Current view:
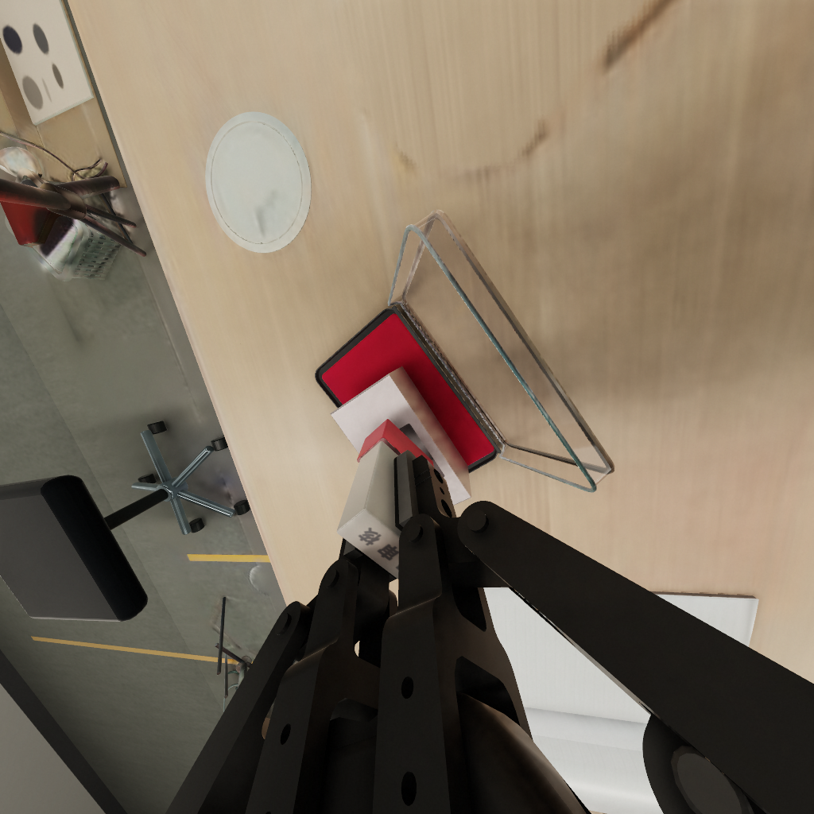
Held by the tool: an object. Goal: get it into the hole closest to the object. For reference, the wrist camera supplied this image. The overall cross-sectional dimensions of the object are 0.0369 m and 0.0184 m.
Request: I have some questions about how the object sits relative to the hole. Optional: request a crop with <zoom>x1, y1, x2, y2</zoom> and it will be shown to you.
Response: <zoom>270, 350, 490, 570</zoom>
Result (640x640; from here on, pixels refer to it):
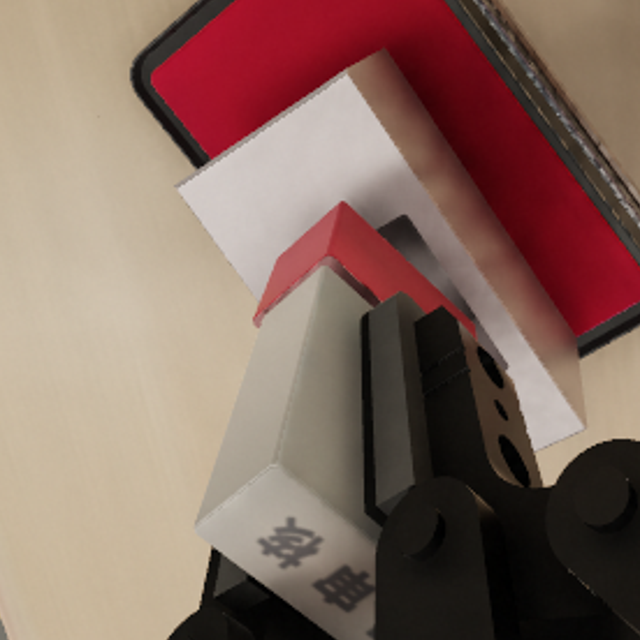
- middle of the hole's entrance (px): [418, 313]
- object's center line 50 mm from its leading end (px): [356, 490]
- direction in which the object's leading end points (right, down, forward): [0.03, -0.34, 0.94]
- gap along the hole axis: 4.9 mm
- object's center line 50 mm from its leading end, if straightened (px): [299, 460]
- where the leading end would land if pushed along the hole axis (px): [382, 282]

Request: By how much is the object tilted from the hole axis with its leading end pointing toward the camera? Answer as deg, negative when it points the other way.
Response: +2

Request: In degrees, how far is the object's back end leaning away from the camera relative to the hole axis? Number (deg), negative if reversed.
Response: +2

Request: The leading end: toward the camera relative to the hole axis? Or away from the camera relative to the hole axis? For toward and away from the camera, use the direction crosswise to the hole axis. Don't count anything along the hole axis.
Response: toward

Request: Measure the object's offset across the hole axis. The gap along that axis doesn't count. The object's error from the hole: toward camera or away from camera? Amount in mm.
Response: Toward camera, 3.4 mm.

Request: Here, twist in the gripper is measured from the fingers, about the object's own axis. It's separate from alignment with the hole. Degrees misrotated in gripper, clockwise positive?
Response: -7°

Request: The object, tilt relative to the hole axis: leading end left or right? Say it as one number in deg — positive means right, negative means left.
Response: -9

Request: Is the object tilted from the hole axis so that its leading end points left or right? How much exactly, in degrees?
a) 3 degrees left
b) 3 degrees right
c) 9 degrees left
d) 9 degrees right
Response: c

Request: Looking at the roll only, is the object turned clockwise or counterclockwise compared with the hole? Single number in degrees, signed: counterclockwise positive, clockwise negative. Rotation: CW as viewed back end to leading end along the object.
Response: +9

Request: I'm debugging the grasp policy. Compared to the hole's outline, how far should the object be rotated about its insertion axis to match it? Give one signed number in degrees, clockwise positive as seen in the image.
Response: 9°
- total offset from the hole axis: 9.5 mm
